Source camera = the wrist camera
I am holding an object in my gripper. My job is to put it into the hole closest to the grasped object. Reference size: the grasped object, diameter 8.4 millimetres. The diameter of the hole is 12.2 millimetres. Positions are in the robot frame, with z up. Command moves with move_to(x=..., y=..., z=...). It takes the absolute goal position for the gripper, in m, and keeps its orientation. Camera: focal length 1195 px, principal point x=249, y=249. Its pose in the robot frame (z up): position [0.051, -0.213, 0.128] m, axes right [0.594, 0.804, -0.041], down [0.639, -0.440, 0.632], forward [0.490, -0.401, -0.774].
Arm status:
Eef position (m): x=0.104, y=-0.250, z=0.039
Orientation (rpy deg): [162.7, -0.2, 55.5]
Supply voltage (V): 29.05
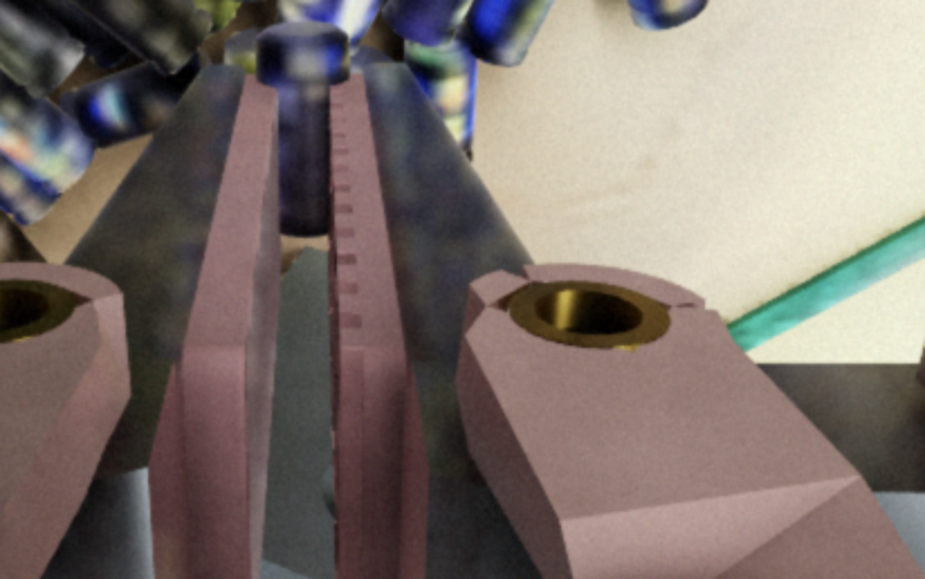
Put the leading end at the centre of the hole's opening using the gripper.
move_to(x=0.135, y=-0.262, z=0.044)

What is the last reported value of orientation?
[162.7, -0.2, 55.5]
